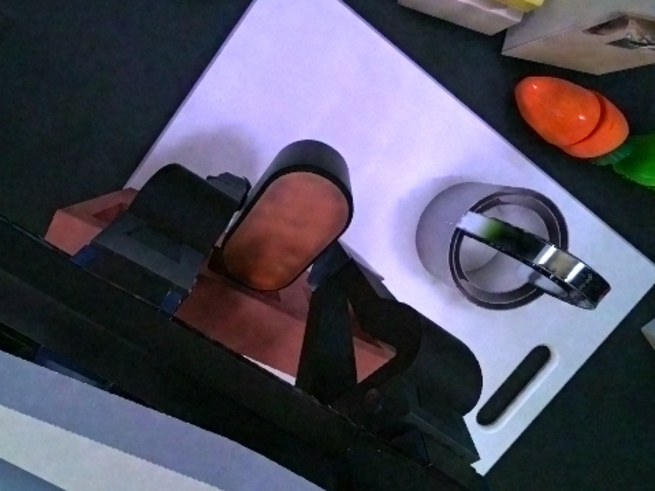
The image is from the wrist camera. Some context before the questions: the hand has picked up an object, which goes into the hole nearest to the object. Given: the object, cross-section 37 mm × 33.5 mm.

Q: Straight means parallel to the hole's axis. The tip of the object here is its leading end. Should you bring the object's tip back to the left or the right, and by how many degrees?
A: The right, 9.7°

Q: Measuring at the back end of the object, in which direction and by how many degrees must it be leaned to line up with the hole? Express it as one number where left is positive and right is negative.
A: +9.7°

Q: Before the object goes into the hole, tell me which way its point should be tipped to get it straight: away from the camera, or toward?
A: Toward

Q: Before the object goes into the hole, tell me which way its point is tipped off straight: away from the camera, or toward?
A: Away

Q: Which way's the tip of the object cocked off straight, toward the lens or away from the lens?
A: Away
